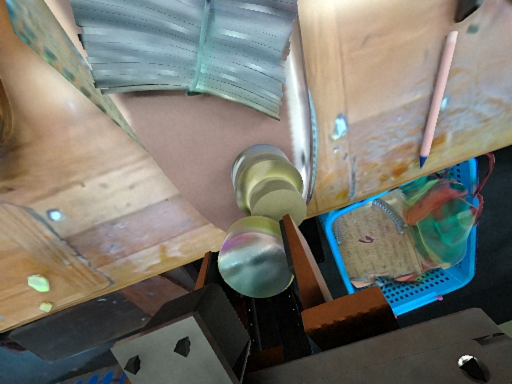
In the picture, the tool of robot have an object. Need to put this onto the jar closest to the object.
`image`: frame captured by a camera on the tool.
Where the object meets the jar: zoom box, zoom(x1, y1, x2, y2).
zoom(180, 150, 370, 340)
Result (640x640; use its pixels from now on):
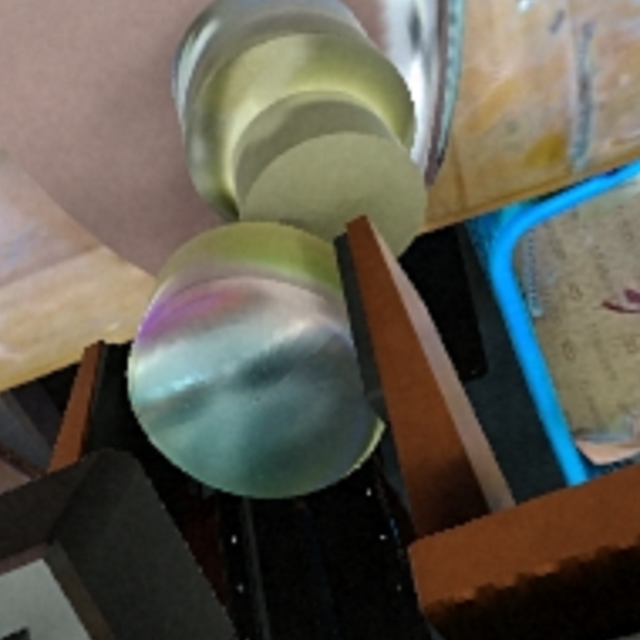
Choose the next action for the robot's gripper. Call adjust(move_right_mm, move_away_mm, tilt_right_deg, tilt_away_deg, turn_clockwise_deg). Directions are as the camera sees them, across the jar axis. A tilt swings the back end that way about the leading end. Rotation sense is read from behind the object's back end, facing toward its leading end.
adjust(21.1, -15.7, 10, 12, 0)
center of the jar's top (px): (335, 214)
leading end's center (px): (264, 328)
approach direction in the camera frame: [-0.15, -0.45, 0.88]
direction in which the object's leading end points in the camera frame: [0.08, -0.33, 0.94]
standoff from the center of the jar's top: 8 mm
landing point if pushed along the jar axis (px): (258, 302)
